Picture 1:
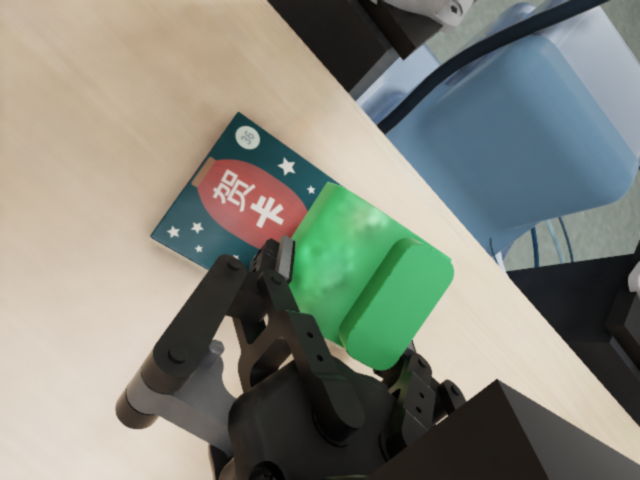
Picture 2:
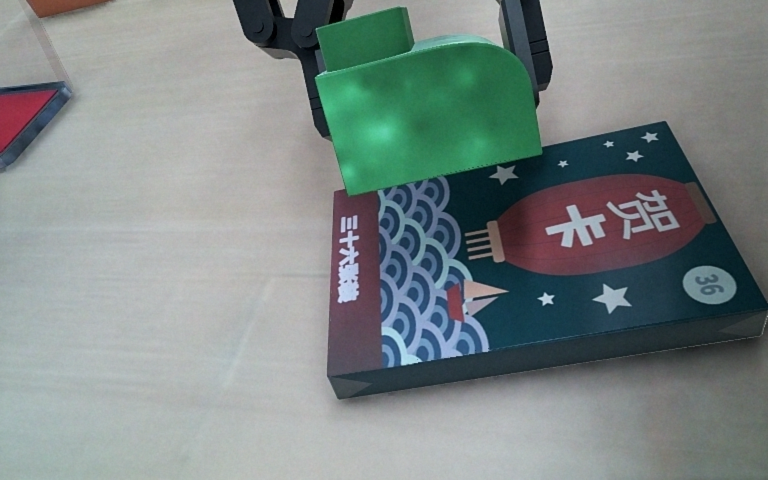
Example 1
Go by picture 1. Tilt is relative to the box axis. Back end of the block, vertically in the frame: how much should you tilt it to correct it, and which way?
16.4°, up

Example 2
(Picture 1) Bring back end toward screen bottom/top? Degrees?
Toward screen top, 16.4°

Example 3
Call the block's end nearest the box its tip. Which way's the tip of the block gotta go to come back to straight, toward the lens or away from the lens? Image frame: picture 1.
Toward

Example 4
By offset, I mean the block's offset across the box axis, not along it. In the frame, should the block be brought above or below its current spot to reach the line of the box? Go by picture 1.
Above
